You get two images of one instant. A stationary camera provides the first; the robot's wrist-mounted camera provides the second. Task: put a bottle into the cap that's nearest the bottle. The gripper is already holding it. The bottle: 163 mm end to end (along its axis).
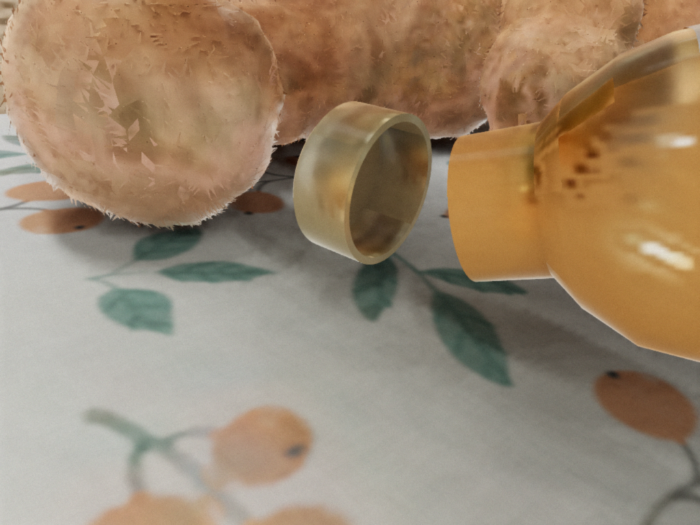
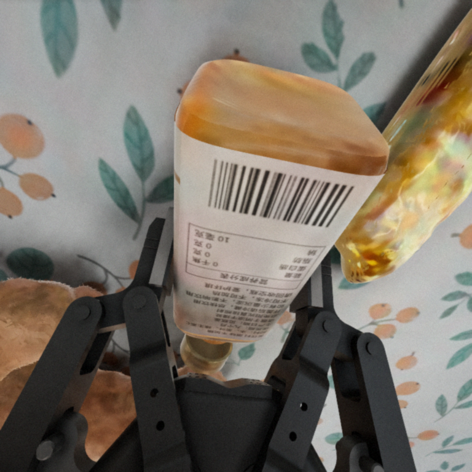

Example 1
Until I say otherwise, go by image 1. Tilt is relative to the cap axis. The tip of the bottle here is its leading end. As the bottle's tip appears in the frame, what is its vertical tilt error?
Tip tilted down
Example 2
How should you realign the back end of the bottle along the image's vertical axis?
Tilt it down
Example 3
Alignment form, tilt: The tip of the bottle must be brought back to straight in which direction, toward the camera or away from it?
The tip must be brought back 2.8° away from the camera.
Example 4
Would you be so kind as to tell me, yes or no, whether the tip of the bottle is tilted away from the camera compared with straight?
No
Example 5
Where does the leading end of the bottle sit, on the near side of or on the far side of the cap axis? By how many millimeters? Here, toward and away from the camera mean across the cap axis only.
1.5 mm to the far side
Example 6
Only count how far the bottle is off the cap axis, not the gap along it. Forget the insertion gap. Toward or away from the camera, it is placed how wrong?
Too far away from the camera
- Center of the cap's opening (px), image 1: (391, 191)
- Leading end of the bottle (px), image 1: (472, 209)
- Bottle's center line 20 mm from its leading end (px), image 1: (559, 199)
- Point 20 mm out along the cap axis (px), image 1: (460, 214)
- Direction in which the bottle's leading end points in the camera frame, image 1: [-0.87, 0.06, 0.49]
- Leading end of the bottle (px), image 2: (216, 320)
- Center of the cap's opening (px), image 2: (209, 338)
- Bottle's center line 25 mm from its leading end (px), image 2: (221, 305)
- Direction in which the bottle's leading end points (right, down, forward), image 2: [-0.18, 0.67, 0.72]
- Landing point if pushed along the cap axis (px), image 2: (207, 339)
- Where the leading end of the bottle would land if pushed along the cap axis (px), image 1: (396, 185)
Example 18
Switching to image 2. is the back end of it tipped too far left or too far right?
left
